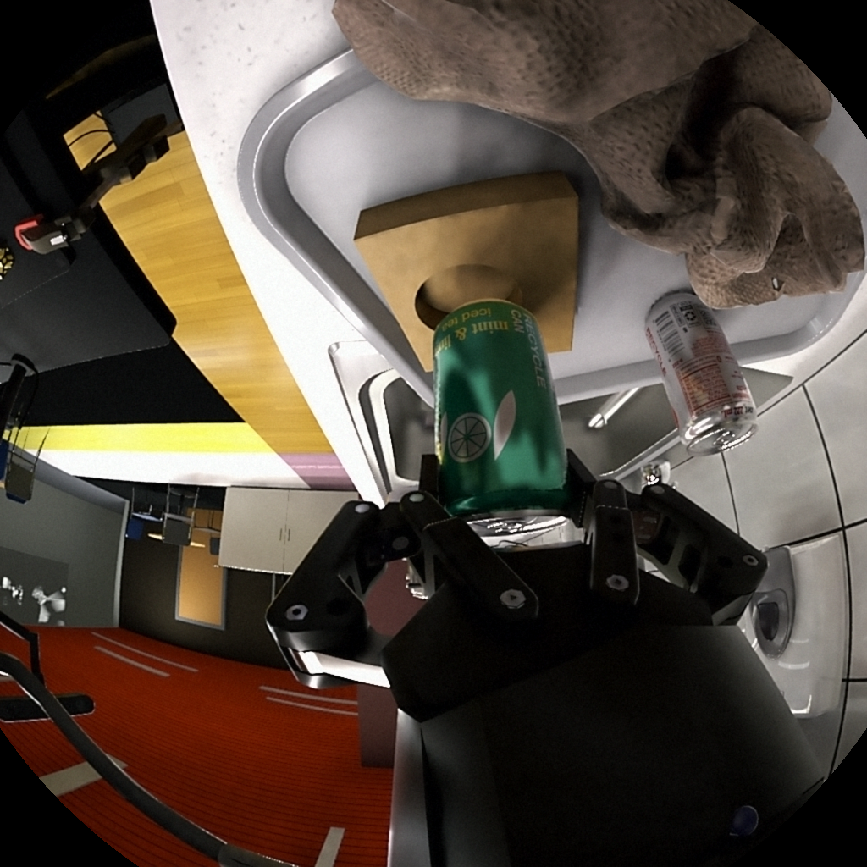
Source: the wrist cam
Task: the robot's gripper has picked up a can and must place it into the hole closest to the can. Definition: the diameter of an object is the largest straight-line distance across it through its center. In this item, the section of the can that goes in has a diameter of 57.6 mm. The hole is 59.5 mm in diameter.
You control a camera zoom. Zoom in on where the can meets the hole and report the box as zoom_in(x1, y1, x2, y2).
zoom_in(240, 170, 700, 630)
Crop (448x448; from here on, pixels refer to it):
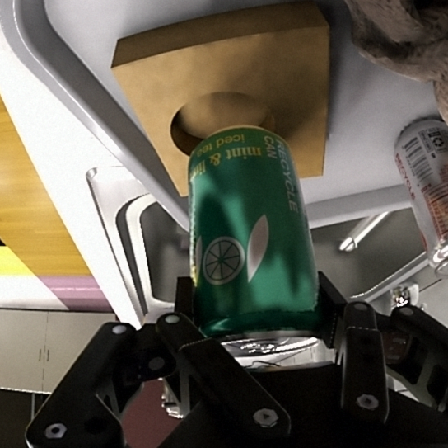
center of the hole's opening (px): [222, 131]
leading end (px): [239, 153]
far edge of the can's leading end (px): [241, 178]
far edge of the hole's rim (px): [227, 163]
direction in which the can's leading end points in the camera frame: [-0.03, -0.92, 0.40]
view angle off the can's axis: 50 degrees
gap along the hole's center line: 14.2 mm
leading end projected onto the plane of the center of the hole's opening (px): [236, 134]
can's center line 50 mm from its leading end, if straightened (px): [248, 233]
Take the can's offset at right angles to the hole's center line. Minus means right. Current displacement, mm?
-7.7 mm
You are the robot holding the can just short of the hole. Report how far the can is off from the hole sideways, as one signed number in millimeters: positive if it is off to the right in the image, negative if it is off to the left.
+7.7 mm
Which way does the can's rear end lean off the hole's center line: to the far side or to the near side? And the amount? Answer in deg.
0 degrees
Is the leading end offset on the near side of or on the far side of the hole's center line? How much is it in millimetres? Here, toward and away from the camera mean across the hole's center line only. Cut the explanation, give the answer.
far side, 4.4 mm
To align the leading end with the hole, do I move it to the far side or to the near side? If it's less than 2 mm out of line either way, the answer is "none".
near side
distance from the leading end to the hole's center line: 8.9 mm
